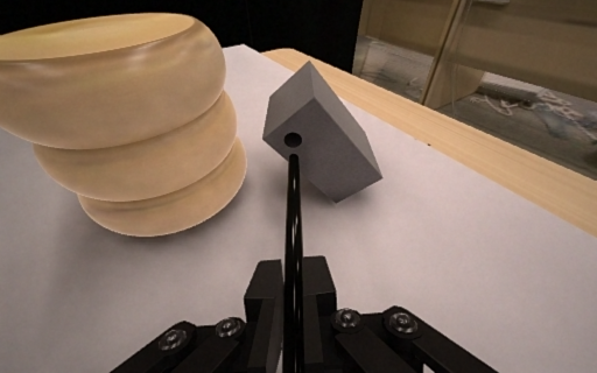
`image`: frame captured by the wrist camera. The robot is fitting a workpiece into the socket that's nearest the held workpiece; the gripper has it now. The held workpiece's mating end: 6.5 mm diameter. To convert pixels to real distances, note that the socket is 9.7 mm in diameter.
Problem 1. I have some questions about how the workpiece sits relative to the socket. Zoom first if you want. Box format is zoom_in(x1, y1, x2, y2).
zoom_in(240, 100, 360, 220)
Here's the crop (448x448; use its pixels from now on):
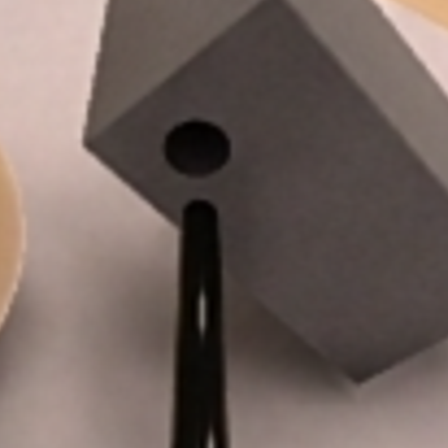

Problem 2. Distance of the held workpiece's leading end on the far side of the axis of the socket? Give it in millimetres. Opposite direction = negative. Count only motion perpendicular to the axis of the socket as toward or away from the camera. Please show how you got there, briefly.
Leading end at x=199, y=206, socket at x=196, y=149
Gap along the axis ≈ 3.8 mm
Pushed straight in, it lands at x=199, y=190
Its miss has a component of 41.6 px away from the camera
Scale that way ≈ 5.75 px/mm
Offset = 41.6 / 5.75 = 7.2 mm
=> 7.2

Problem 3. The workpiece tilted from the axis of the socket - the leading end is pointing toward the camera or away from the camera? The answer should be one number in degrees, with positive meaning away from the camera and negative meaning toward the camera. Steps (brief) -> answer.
If it were straight, the workpiece would be seen about 37° from end-on
It's seen about 36° from end-on
Its back end leans 37 - 36 = 1° toward the camera, so its leading end points away from the camera
=> 1

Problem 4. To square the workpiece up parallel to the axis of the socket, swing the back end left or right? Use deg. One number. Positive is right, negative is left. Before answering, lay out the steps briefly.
Leading end at x=199, y=206
30 mm back along its center line: x=200, y=355
If it were straight, that would be at x=198, y=357
The difference has a component of 2.4 px right
At about 8.3 px/mm, that's 2.4 / 8.3 = 0.3 mm
Its back end leans asin(0.3 / 30) = 1° that way, so its leading end points left
=> -1
